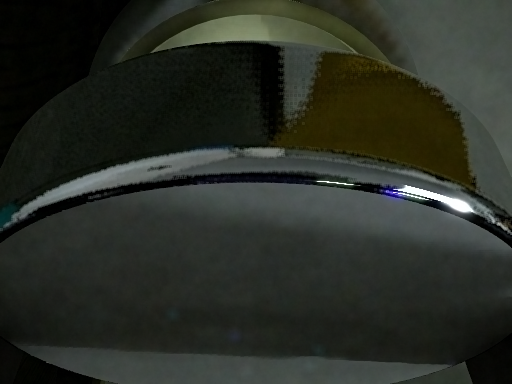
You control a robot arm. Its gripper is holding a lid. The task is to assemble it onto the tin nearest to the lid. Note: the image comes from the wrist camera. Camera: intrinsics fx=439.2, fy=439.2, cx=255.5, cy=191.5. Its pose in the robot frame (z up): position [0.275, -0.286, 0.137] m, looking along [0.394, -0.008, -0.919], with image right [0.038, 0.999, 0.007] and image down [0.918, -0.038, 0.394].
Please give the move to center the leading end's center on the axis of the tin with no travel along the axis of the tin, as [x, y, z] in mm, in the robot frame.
[-0.9, 0.1, 0.0]
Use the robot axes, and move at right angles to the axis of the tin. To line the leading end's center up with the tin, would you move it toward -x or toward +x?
-x
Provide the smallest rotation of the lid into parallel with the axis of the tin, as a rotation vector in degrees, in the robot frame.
[-1, -29, 0]
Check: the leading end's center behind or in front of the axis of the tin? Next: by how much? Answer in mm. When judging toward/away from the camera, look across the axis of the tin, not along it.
Behind, 1 mm
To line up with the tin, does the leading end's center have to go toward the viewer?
Yes
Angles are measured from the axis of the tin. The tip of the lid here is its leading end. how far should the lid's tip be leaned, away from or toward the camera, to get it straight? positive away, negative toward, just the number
+30°
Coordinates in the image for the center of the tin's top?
x=254, y=180
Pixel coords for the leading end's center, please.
x=254, y=240
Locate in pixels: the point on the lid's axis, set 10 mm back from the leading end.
x=254, y=308
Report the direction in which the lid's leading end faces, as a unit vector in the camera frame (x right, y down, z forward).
[0.00, -0.80, 0.61]
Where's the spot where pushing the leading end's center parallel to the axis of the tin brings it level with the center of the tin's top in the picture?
x=254, y=185
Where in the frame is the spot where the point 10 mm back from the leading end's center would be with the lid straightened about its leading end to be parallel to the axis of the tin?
x=254, y=281
